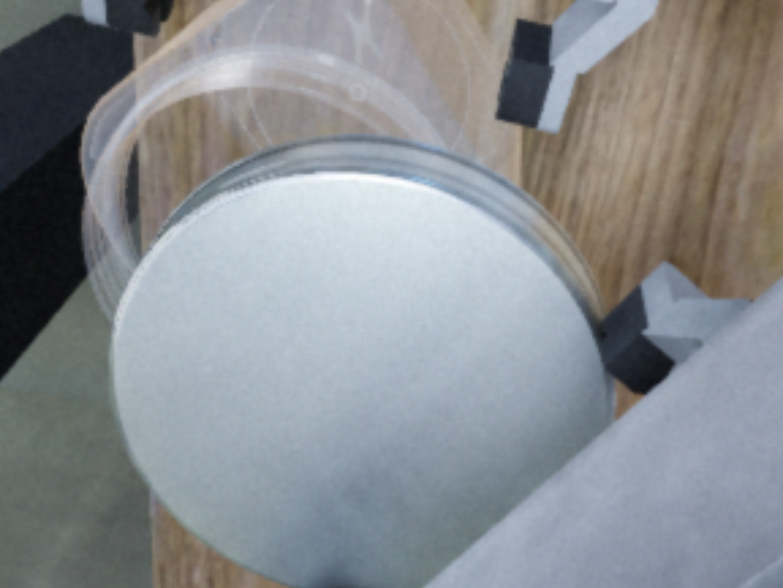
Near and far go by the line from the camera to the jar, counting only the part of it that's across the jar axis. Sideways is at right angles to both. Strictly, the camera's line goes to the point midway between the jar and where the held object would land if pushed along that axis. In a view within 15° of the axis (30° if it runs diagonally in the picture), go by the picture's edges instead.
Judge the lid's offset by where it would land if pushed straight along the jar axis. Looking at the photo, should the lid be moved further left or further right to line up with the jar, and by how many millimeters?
Further left, 23.8 mm
